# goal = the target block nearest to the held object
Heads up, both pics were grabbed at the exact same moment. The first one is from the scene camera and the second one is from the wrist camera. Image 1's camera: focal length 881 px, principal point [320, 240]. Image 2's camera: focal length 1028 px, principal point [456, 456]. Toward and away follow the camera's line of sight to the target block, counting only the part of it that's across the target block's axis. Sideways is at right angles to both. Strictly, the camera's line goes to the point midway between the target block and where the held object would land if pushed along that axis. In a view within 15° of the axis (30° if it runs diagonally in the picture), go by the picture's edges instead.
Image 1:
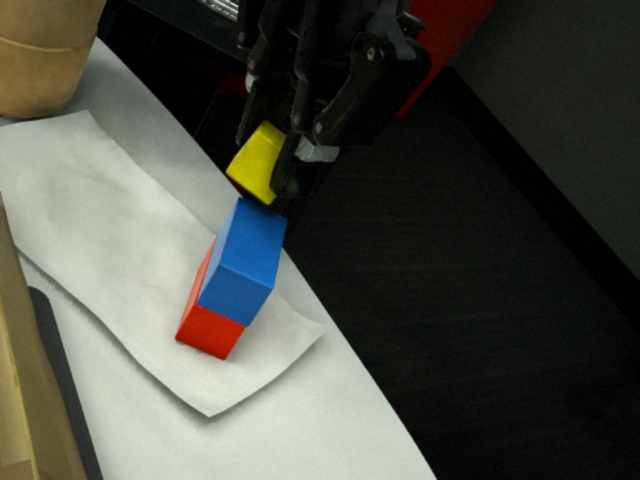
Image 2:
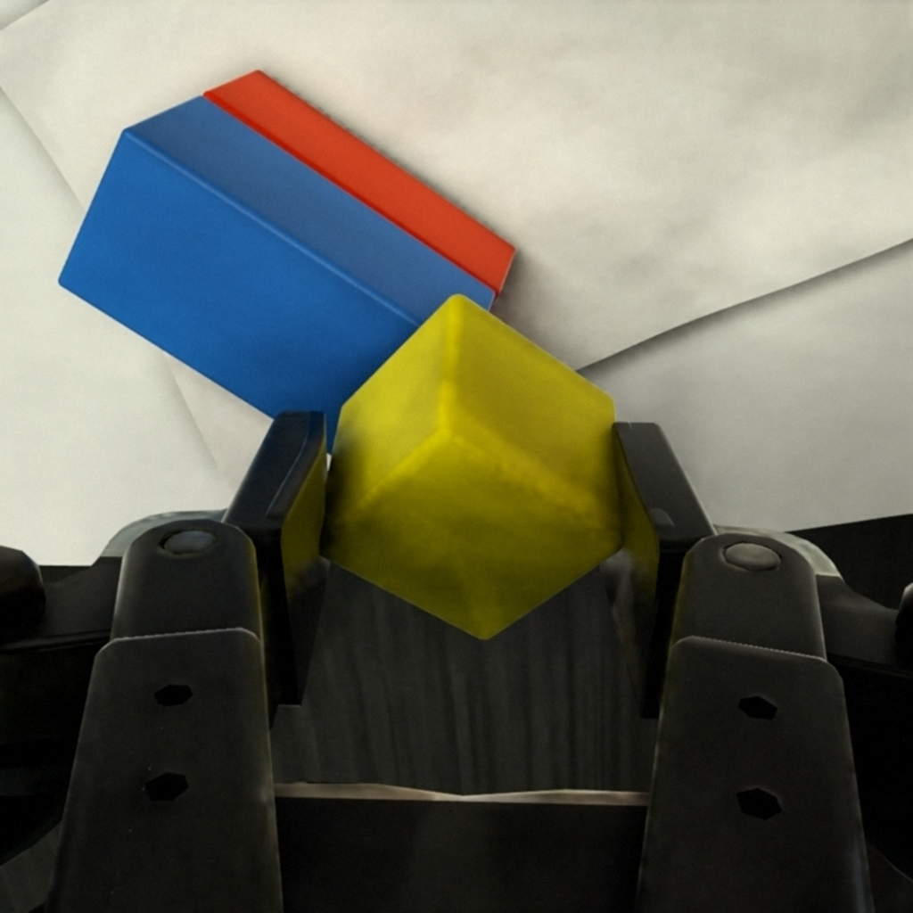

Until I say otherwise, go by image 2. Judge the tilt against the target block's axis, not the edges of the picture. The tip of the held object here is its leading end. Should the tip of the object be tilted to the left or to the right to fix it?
The tip should be tilted to the right.
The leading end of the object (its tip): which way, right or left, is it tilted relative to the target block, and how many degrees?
Left, 13.0°
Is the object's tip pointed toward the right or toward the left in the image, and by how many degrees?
Toward the left, 13.0°
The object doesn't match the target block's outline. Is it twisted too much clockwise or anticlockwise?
clockwise
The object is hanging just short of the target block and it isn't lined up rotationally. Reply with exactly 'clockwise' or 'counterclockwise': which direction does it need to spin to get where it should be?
counterclockwise
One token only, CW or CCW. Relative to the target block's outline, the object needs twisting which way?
CCW
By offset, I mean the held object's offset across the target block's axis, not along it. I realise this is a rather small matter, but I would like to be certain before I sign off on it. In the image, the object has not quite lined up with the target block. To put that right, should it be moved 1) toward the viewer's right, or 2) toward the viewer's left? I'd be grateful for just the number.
2
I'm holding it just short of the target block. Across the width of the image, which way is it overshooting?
To the right.
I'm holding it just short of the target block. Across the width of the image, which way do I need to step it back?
To the left.
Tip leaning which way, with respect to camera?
Toward the camera.
